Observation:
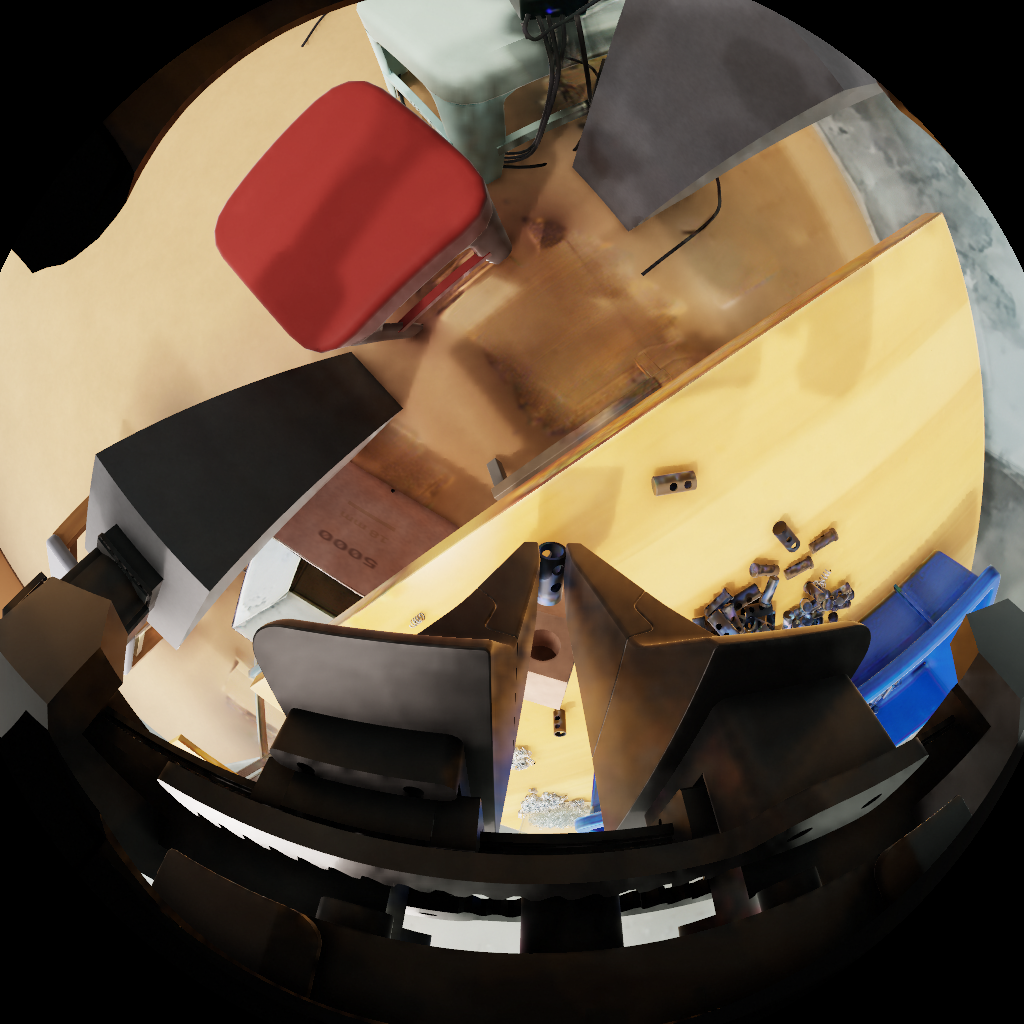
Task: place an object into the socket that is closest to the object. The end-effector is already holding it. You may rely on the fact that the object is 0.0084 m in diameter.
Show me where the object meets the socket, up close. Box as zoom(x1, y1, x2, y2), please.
zoom(480, 540, 640, 700)
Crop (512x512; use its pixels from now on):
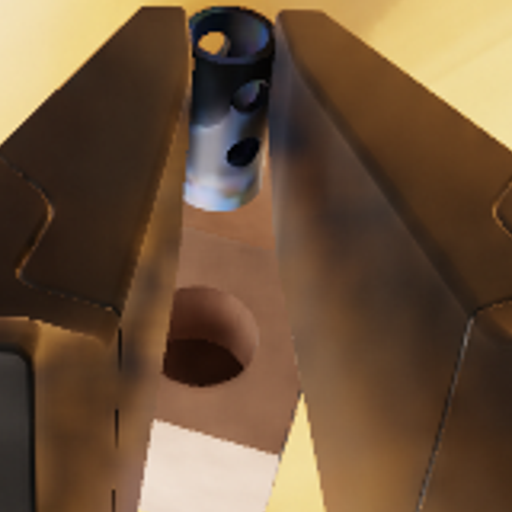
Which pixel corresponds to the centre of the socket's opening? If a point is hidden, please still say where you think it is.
(199, 335)
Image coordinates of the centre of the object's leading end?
(217, 182)
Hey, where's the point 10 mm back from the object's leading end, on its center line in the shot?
(224, 103)
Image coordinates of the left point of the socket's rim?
(140, 328)
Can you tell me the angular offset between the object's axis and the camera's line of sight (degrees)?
45.9
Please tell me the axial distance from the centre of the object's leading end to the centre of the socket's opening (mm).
13.9
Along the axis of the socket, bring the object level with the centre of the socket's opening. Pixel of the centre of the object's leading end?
(207, 262)
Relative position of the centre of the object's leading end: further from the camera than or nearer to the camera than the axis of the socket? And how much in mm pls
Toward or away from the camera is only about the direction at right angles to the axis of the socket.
8.9 mm further
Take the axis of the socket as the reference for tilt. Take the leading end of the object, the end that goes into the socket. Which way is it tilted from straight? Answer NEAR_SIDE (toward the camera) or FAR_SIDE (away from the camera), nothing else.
NEAR_SIDE
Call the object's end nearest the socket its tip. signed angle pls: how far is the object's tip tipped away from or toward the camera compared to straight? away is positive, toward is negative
-8.5°
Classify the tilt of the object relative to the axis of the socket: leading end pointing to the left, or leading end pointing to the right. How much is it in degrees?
0.9° right
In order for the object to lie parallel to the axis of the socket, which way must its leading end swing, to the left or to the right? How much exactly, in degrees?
0.9° left
